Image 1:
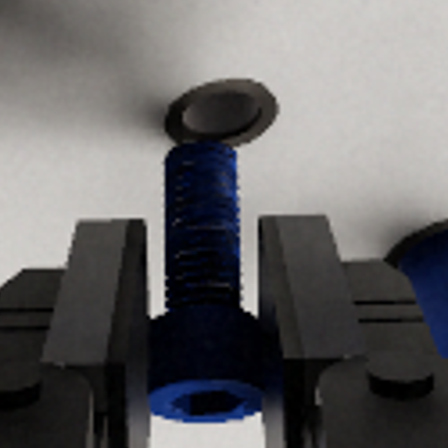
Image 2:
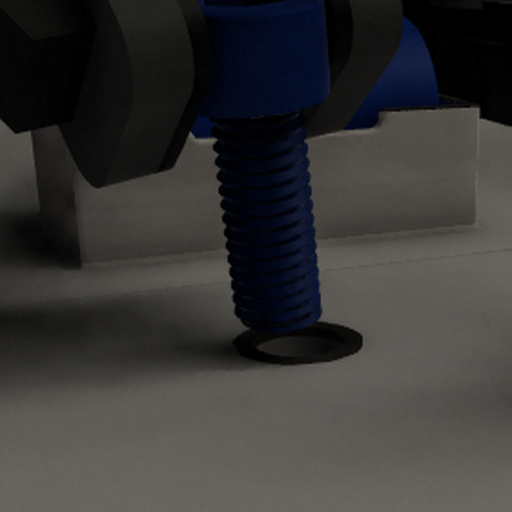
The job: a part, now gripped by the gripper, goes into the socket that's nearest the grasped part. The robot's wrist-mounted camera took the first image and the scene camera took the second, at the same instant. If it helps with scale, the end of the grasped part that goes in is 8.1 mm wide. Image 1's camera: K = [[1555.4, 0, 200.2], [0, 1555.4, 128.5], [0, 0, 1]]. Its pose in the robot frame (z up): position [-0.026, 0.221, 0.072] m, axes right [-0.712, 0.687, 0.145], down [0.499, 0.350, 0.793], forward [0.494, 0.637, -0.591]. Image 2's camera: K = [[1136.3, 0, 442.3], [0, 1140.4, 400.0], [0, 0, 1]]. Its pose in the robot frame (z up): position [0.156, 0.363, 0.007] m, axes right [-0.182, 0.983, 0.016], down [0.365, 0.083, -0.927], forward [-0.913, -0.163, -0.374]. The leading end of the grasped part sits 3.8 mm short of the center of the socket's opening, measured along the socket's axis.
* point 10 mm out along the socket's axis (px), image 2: (295, 240)
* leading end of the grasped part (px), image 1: (200, 155)
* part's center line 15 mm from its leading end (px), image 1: (203, 281)
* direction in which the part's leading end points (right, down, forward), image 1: [-0.02, -0.86, 0.51]
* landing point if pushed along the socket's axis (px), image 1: (195, 128)
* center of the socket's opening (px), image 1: (221, 116)
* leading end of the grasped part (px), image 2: (278, 313)
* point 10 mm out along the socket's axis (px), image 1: (236, 190)
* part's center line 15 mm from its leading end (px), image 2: (262, 158)
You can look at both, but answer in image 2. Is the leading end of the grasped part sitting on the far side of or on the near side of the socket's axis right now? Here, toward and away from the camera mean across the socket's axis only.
near side
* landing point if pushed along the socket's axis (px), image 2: (280, 351)
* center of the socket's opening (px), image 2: (299, 341)
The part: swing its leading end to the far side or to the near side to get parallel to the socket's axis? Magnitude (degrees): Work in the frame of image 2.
9 degrees to the near side
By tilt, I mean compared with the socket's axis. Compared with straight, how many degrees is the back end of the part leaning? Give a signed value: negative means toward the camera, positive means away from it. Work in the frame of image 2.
-9°
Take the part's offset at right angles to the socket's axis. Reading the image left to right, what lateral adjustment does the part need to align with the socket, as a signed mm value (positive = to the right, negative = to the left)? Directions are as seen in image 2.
+1.8 mm
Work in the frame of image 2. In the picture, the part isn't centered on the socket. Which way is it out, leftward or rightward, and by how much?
Leftward, 1.8 mm
